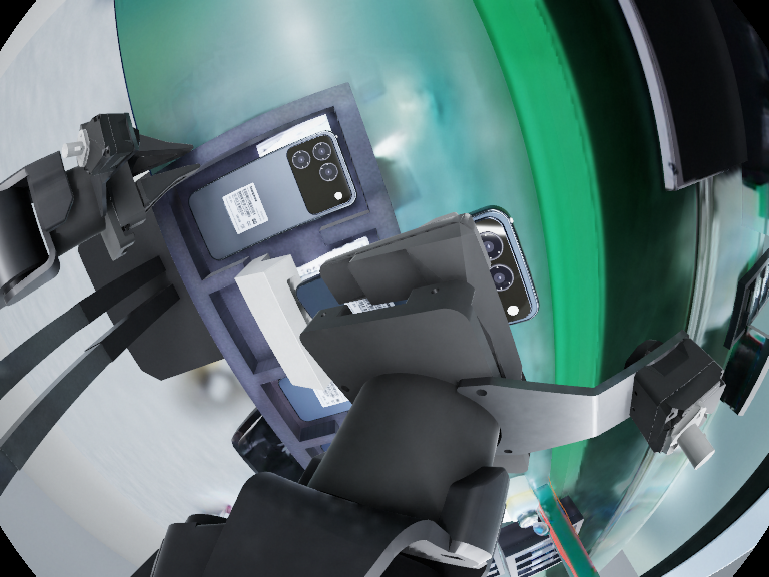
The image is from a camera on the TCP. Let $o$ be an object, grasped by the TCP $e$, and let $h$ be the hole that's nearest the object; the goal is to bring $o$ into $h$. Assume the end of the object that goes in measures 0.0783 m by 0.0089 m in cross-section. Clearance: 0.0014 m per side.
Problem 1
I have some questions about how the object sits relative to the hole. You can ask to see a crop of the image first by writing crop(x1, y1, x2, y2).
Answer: crop(250, 130, 660, 540)
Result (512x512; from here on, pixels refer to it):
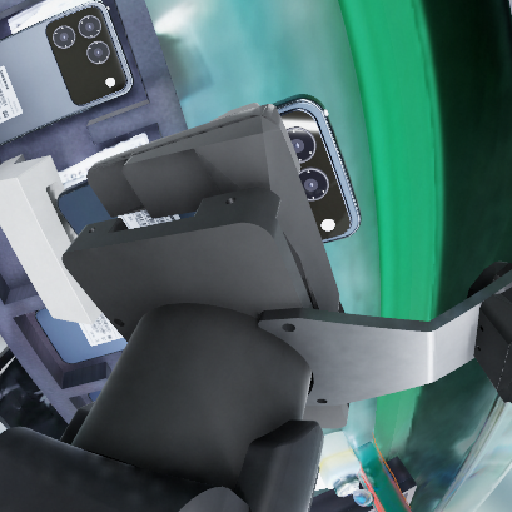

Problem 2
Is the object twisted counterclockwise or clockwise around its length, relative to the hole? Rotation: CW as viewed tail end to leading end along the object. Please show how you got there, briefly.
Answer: Across its leading end, its midline runs from (58, 204) to (115, 279)
Matched to the hole, that would run from (61, 201) to (113, 283)
So it's rolled about 6° counterclockwise
=> counterclockwise

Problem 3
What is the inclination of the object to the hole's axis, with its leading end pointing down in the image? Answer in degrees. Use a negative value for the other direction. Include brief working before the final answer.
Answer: Leading end at (88, 244)
50 mm back along its center line: (150, 225)
If it were straight, that would be at (152, 243)
The difference has a component of 17.5 px up in the image
At about 1.77 px/mm, that's 17.5 / 1.77 = 9.9 mm
Its tail end leans asin(9.9 / 50) = 11° that way, so its leading end points down in the image
=> 11

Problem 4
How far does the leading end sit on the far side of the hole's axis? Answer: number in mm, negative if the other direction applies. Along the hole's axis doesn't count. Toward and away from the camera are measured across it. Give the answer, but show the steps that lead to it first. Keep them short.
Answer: Leading end at (88, 244), hole at (75, 237)
Gap along the axis ≈ 16.7 mm
Pushed straight in, it lands at (70, 244)
Its miss has a component of 5.3 px toward the camera
Scale that way ≈ 1.06 px/mm
Offset = 5.3 / 1.06 = 5.0 mm
=> -5.0

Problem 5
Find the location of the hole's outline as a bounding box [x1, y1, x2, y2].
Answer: [44, 179, 102, 289]

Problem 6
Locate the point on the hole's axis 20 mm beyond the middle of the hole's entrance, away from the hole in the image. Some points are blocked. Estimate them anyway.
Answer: (96, 236)

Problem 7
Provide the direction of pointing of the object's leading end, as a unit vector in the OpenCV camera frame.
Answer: [-0.82, 0.28, 0.50]
